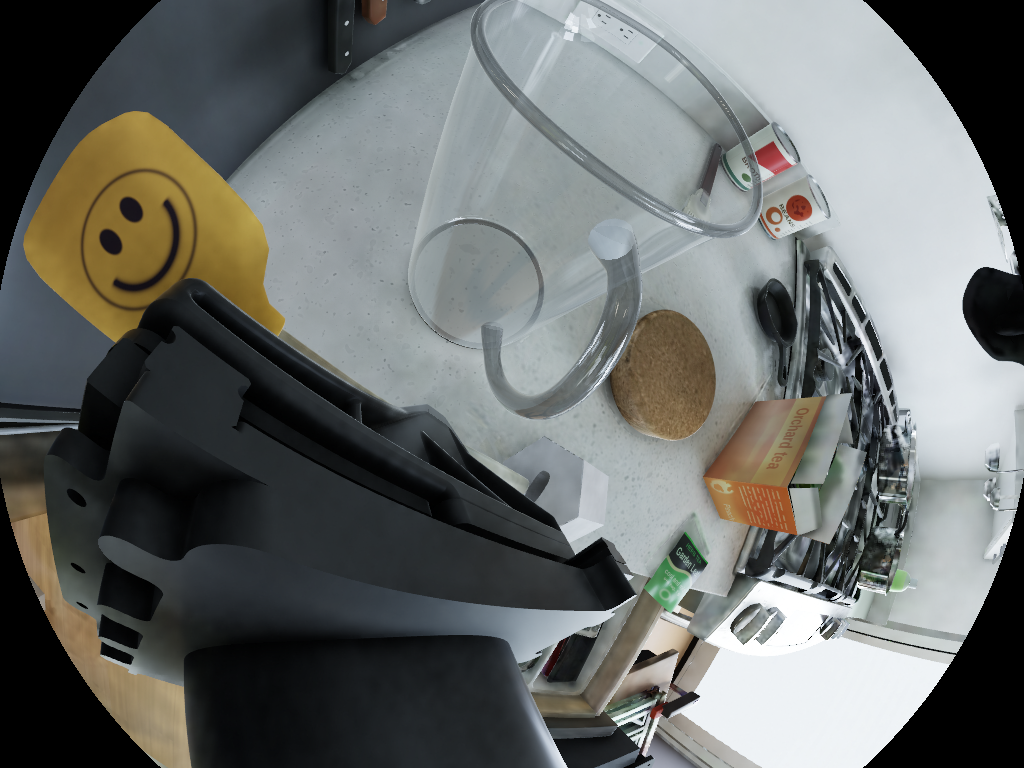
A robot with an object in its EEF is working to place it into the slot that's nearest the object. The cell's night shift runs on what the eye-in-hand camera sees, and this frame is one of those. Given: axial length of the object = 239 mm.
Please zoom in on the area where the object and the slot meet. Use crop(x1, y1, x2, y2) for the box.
crop(480, 450, 580, 550)
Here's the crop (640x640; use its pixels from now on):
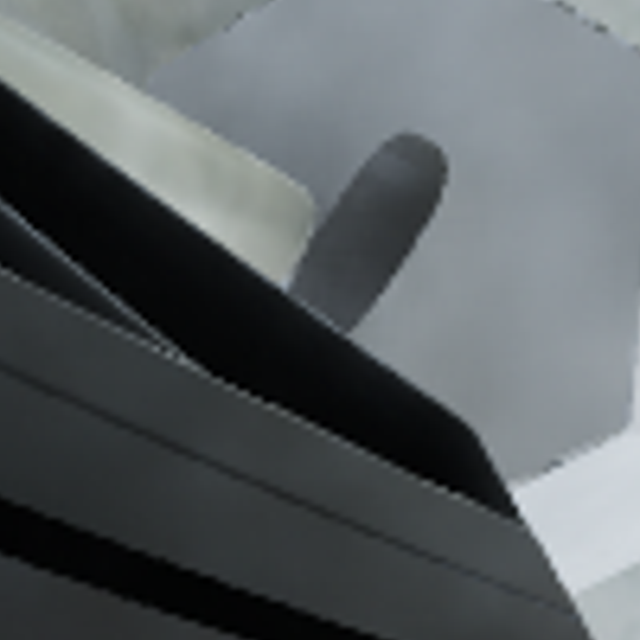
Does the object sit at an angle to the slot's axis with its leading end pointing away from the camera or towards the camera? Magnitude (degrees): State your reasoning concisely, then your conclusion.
Leading end at [259, 278]
10 mm back along its center line: [201, 249]
If it were straight, that would be at [196, 254]
The difference has a component of 2.4 px towards the camera
At about 9.68 px/mm, that's 2.4 / 9.68 = 0.2 mm
Its back end leans asin(0.2 / 10) = 1° that way, so its leading end points away from the camera
Final answer: 1° away
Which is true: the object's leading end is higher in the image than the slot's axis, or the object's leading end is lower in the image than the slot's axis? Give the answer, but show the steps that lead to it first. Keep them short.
Leading end at [259, 278], slot at [365, 238]
Gap along the axis ≈ 9.7 mm
Pushed straight in, it lands at [317, 299]
Its miss has a component of 73.7 px down in the image
Scale that way ≈ 10.99 px/mm
Offset = 73.7 / 10.99 = 6.7 mm
Final answer: Lower
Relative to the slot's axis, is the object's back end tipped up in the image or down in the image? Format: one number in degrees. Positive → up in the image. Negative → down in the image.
4
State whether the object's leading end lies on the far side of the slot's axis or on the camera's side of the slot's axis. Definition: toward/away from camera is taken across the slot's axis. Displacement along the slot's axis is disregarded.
Far side
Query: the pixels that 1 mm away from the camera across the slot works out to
9.4
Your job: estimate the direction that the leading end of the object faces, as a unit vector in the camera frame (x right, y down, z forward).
[0.50, 0.49, 0.71]
